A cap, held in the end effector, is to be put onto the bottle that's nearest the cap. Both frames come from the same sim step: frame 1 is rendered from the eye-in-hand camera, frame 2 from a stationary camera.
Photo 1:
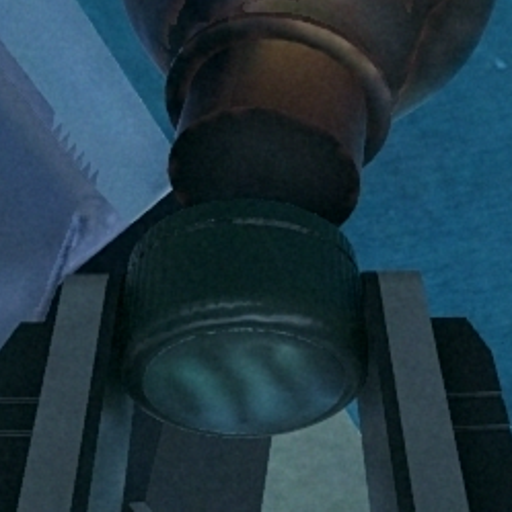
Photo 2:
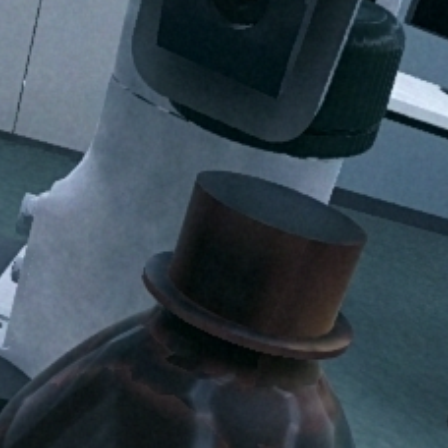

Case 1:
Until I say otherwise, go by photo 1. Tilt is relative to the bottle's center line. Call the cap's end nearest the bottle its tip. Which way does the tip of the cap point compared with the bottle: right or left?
Left
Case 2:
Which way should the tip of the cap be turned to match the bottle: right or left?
Right
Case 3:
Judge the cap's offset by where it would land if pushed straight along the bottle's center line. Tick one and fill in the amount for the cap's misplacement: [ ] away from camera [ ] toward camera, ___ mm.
Away from camera, 5.6 mm
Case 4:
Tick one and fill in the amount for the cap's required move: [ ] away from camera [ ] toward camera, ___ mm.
Toward camera, 5.6 mm
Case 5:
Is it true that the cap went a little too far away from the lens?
Yes
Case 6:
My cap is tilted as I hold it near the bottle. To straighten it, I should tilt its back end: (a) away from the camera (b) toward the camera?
b
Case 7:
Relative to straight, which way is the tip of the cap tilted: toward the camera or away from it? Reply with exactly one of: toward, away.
toward
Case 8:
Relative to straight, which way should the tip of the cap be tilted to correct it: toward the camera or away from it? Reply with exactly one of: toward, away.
away
